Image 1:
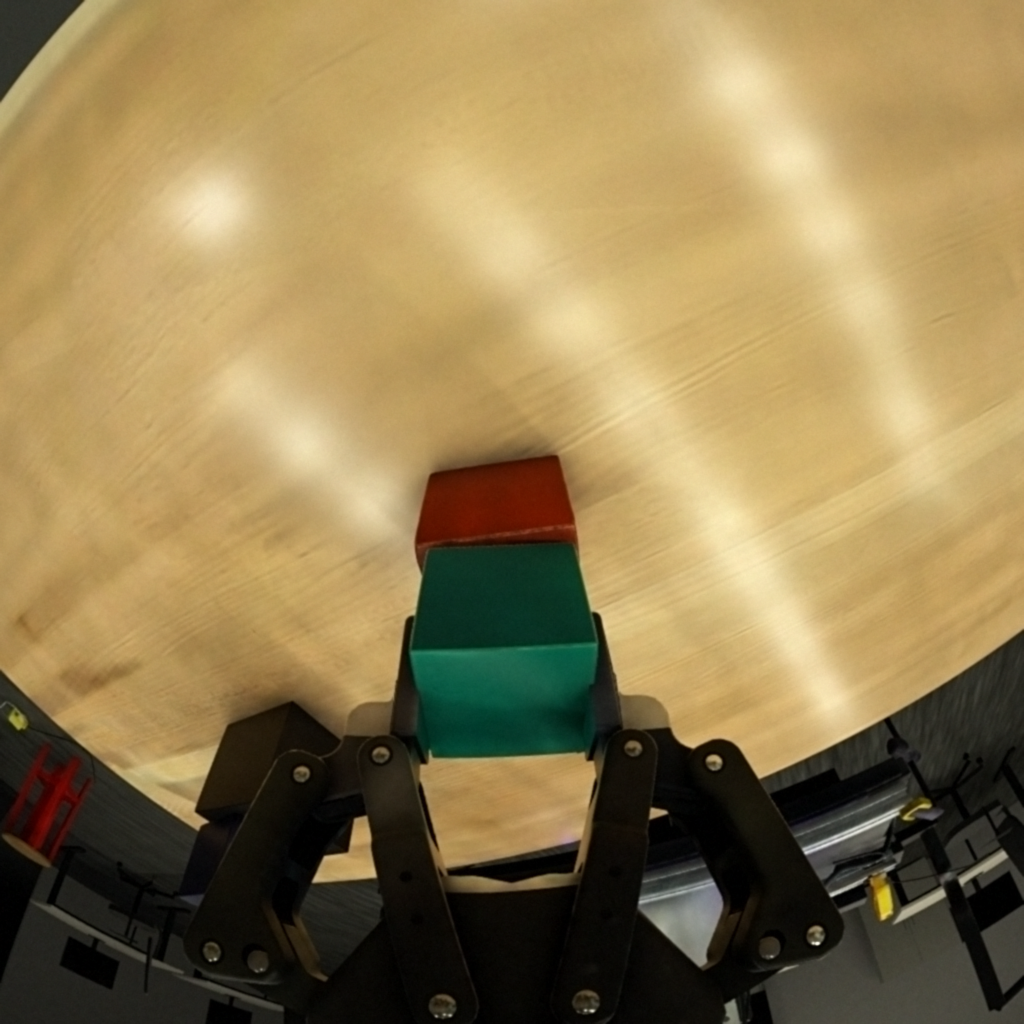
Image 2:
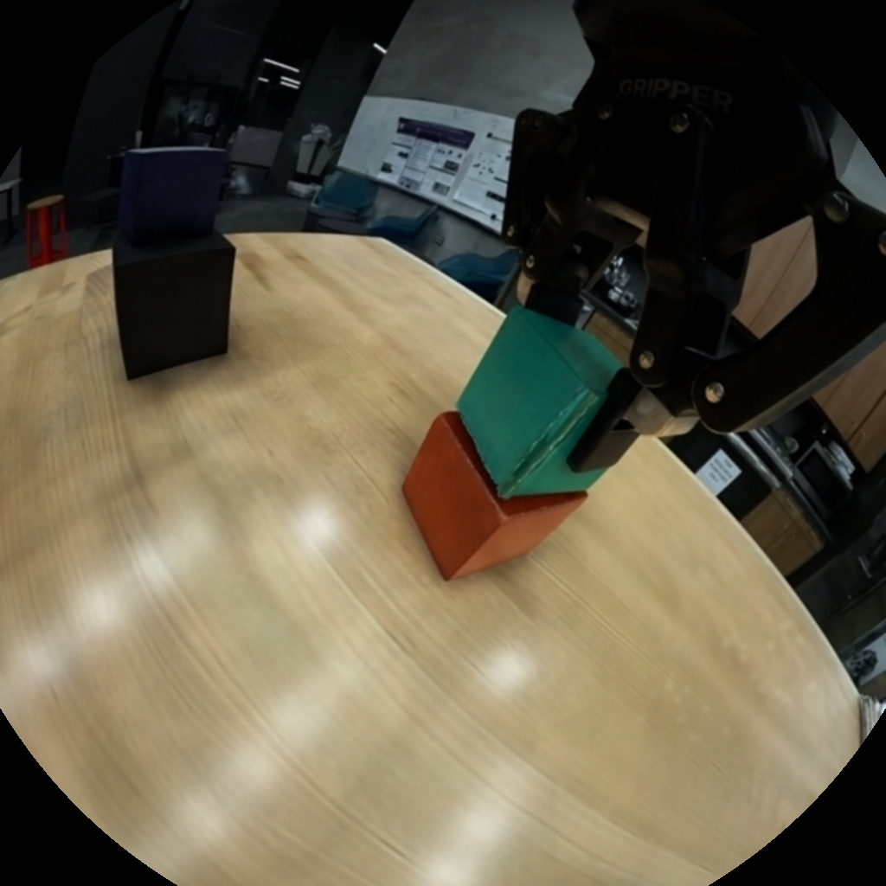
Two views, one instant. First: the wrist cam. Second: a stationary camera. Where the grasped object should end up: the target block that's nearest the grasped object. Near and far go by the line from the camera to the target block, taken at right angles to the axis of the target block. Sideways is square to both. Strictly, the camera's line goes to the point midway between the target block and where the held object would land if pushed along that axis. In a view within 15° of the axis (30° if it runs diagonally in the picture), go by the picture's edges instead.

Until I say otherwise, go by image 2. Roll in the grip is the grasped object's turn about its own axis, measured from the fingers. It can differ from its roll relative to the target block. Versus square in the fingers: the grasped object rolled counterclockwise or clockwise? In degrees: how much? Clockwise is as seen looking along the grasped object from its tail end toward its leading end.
counterclockwise, 1.6°

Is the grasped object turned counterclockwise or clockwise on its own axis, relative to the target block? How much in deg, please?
clockwise, 6.3°

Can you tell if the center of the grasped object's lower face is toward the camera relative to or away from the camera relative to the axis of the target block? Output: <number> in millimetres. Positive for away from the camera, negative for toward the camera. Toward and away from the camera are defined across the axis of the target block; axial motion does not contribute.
0.5

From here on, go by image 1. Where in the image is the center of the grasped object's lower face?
(504, 603)

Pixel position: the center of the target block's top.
(505, 599)

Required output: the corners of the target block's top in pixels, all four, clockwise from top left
(410, 546), (577, 524), (587, 642), (445, 659)

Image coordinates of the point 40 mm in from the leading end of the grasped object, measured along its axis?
(507, 698)

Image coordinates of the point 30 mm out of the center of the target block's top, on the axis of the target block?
(507, 667)

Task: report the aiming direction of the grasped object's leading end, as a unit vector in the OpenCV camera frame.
[-0.03, -0.49, 0.87]

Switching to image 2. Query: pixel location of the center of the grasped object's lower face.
(522, 448)

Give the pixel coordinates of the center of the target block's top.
(518, 454)

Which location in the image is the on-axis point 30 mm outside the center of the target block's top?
(561, 395)

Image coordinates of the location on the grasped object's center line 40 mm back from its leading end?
(582, 366)

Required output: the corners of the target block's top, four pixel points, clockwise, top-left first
(437, 409), (527, 409), (592, 495), (504, 521)

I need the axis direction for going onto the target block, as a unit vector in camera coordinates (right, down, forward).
[-0.37, 0.68, 0.63]

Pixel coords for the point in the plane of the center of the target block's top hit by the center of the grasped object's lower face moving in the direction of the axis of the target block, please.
(518, 453)

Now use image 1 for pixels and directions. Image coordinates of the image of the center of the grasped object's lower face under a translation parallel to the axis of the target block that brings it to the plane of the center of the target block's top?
(504, 598)

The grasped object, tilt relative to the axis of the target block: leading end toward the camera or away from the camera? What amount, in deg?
away, 1.5°

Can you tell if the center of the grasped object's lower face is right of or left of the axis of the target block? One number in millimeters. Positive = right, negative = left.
-0.5
